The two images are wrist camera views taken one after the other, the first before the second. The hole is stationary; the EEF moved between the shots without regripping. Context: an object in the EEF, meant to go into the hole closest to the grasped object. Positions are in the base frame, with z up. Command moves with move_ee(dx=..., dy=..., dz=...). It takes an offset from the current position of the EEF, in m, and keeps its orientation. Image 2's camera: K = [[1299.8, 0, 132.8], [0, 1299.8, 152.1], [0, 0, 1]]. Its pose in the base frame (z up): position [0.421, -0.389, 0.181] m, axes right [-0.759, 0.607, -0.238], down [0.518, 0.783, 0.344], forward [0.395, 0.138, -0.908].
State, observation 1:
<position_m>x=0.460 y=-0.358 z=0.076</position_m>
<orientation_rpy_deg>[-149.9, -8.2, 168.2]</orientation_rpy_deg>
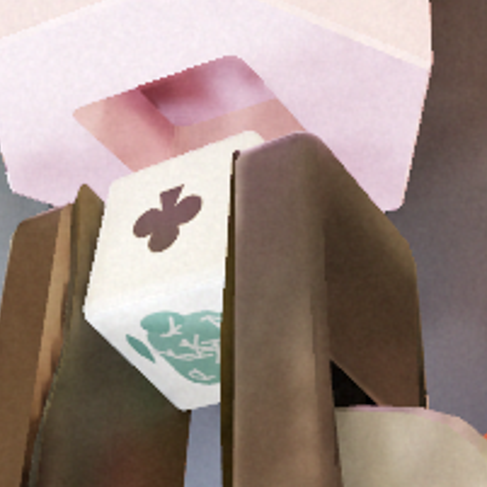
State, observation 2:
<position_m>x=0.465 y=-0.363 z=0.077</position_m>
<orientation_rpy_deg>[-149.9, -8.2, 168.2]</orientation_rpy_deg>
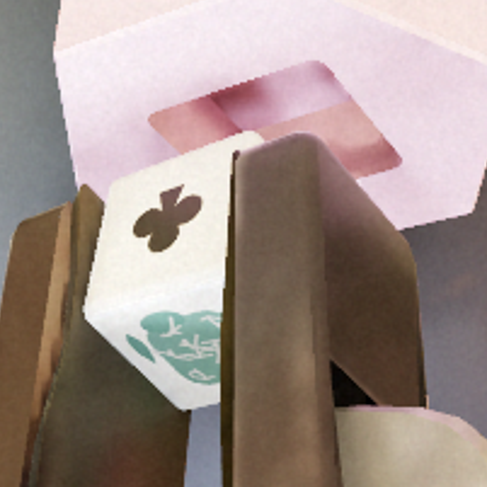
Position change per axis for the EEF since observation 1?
x=0.005 y=-0.005 z=0.001

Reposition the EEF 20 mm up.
move_ee(dx=0.000, dy=0.000, dz=0.020)

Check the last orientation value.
[-149.9, -8.2, 168.2]
